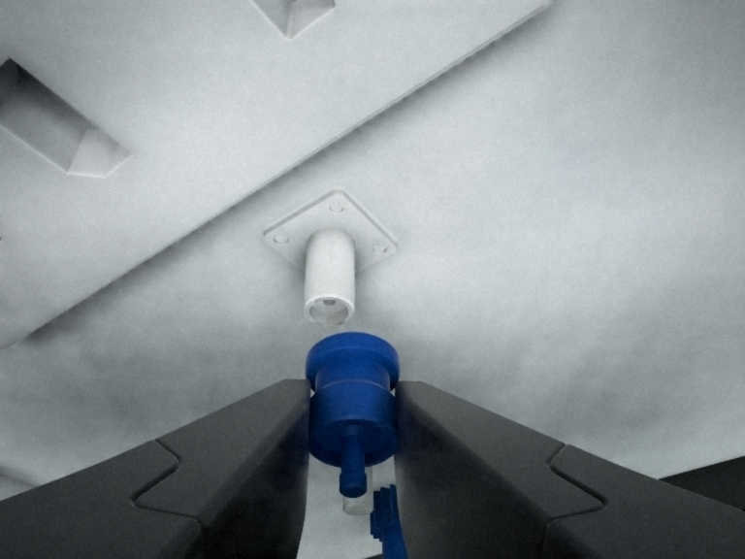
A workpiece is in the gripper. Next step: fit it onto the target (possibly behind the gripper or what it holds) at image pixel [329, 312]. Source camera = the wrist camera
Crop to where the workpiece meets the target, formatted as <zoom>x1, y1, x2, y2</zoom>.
<zoom>210, 190, 540, 520</zoom>
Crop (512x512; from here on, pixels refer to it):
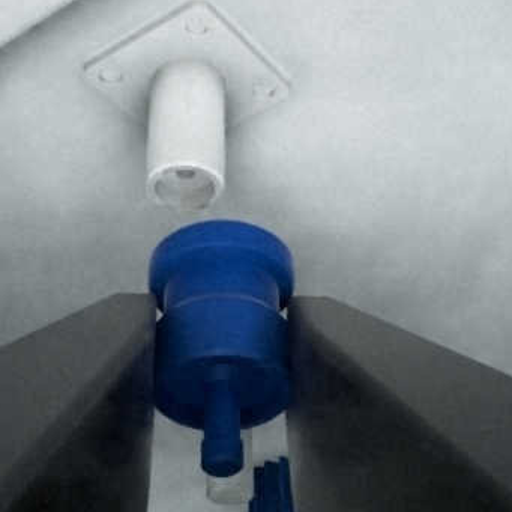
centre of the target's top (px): (185, 189)
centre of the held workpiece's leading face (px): (221, 265)
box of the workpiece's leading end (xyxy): [149, 216, 293, 308]
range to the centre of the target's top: 10.4 cm
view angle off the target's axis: 52°
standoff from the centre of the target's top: 7.7 mm
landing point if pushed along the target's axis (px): (221, 203)
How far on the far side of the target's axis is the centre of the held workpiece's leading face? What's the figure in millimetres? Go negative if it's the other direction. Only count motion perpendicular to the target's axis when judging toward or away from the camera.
2.4
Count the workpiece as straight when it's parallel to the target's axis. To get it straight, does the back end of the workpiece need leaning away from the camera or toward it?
Away from the camera
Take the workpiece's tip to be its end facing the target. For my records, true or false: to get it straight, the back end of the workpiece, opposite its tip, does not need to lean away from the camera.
False
